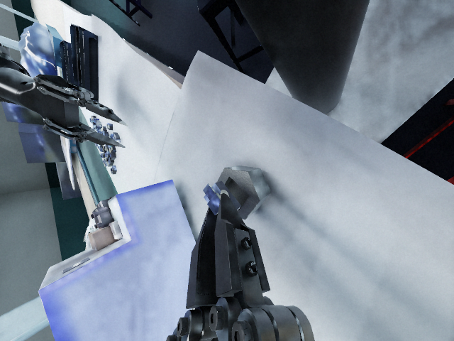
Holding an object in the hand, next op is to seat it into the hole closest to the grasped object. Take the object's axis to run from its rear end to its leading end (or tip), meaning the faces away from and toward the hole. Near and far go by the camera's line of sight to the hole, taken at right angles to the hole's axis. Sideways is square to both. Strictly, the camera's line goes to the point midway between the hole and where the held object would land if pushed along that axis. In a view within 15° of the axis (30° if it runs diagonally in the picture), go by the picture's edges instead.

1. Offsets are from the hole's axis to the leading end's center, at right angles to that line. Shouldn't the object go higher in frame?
Yes
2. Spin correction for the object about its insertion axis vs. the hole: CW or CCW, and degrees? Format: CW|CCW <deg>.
CCW 9
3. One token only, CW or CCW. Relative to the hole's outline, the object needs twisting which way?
CCW
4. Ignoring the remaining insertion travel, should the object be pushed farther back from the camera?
Yes.
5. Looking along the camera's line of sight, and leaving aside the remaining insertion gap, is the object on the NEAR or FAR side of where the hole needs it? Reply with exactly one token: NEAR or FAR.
NEAR
